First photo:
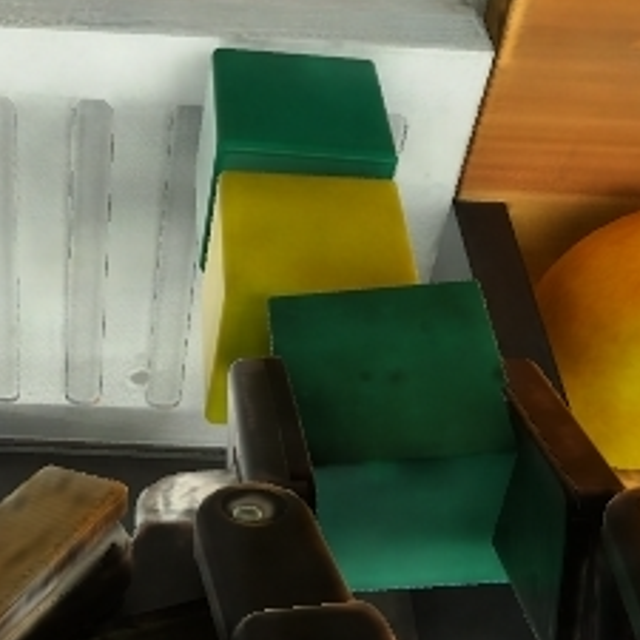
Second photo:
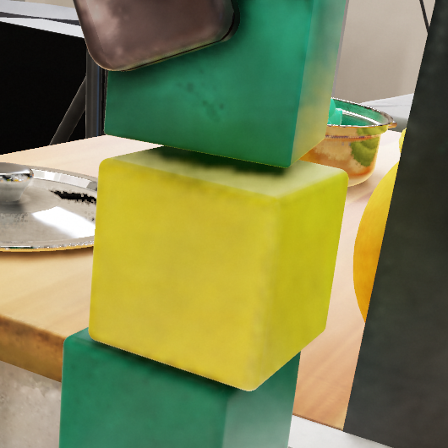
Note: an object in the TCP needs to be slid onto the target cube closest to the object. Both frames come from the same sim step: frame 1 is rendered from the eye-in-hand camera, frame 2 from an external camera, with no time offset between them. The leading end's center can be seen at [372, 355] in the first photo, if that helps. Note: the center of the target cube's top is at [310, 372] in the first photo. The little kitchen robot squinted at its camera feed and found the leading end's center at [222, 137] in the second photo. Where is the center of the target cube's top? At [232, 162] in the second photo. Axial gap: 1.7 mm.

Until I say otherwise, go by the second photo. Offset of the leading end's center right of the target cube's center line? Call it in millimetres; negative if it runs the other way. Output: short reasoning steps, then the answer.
Leading end at [222, 137], target cube at [232, 162]
Gap along the axis ≈ 1.7 mm
Pushed straight on, it lands at [221, 148]
Its miss has a component of 12.5 px left
Scale that way ≈ 6.3 px/mm
Offset = 12.5 / 6.3 = 2.0 mm
Final answer: -2.0
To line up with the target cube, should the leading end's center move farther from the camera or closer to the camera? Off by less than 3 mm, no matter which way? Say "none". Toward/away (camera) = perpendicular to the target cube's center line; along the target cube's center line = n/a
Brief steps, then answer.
The second photo: leading end at [222, 137], target cube at [232, 162]
The first photo: leading end at [372, 355], target cube at [310, 372]
Let g be the gap along the axis, d the offset away from the second photo's camera, and s the offset to the right in the second photo
s ≈ -2.0 mm
In the second photo it looks 3.8 mm out along the axis: 0.98 g + 0.21 d = 3.8
In the first photo it looks 9.3 mm across the axis (right is positive): 0.97 d + 0.23 s = 9.3
Solving: g = 1.7 mm, d = 10.1 mm
Final answer: Closer
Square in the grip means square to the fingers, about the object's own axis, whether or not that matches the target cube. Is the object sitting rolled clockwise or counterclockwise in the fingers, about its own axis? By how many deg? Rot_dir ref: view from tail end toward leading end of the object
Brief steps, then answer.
Across its leading end, its midline runs from [139, 122] to [308, 153]
Square in the fingers, that would run from [143, 121] to [306, 155]
So it's rolled about 7° counterclockwise
Final answer: Counterclockwise, 7°
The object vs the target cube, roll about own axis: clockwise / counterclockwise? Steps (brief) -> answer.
Across its leading end, its midline runs from [139, 122] to [308, 153]
Matched to the target cube, that would run from [147, 120] to [303, 156]
So it's rolled about 11° counterclockwise
Final answer: Counterclockwise
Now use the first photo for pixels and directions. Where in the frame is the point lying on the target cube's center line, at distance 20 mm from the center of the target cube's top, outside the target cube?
[324, 483]
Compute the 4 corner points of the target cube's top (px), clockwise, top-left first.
[225, 299], [426, 309], [386, 437], [204, 428]
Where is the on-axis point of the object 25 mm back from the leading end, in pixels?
[398, 500]
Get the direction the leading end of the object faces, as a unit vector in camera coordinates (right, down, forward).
[0.01, -0.65, 0.76]
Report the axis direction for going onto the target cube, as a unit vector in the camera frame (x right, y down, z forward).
[0.01, -0.65, 0.76]
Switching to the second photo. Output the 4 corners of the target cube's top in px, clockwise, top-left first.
[96, 154], [196, 134], [353, 169], [279, 200]
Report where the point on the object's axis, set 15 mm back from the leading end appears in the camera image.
[233, 45]
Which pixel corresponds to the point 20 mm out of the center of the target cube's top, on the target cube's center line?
[248, 30]
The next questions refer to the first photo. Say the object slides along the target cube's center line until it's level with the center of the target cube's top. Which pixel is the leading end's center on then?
[371, 346]
